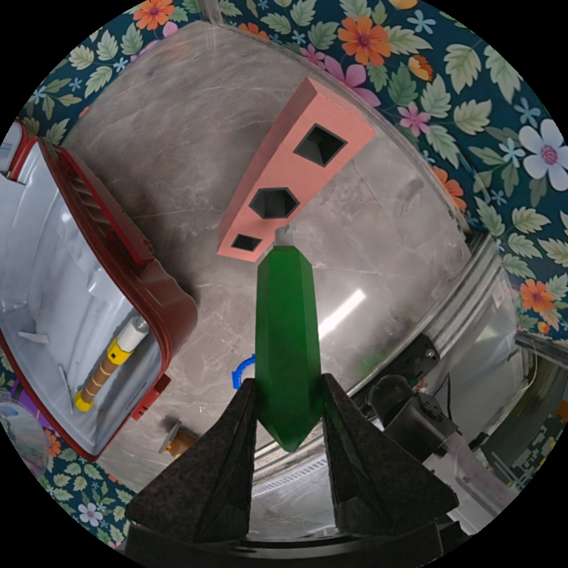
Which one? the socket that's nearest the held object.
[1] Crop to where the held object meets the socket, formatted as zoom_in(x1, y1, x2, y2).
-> zoom_in(110, 160, 430, 480)
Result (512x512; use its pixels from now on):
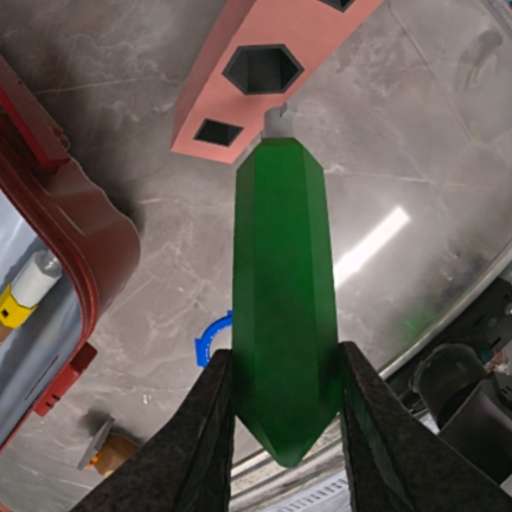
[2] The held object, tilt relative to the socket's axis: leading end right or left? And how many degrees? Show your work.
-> Leading end at (278,116)
50 mm back along its center line: (281,228)
If it were straight, that would be at (284,233)
The difference has a component of 3.0 px left
At about 2.94 px/mm, that's 3.0 / 2.94 = 1.0 mm
Its back end leans asin(1.0 / 50) = 1° that way, so its leading end points right
Answer: right, 1°
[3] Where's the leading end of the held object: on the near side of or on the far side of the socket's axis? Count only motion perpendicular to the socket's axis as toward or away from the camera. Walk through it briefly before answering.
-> Leading end at (278,116), socket at (262,71)
Gap along the axis ≈ 24.3 mm
Pushed straight in, it lands at (275,73)
Its miss has a component of 3.0 px to the far side
Scale that way ≈ 1.51 px/mm
Offset = 3.0 / 1.51 = 2.0 mm
Answer: far side
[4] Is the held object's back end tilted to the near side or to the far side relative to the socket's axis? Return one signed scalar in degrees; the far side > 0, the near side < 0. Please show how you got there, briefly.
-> Leading end at (278,116)
50 mm back along its center line: (281,228)
If it were straight, that would be at (284,233)
The difference has a component of 4.5 px to the near side
At about 0.89 px/mm, that's 4.5 / 0.89 = 5.1 mm
Its back end leans asin(5.1 / 50) = 6° that way, so its leading end points to the far side
Answer: -6
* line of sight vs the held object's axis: 48°
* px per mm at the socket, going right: 2.2
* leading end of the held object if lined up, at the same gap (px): (264,113)
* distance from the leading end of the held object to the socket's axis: 6.0 mm
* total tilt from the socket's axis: 6°
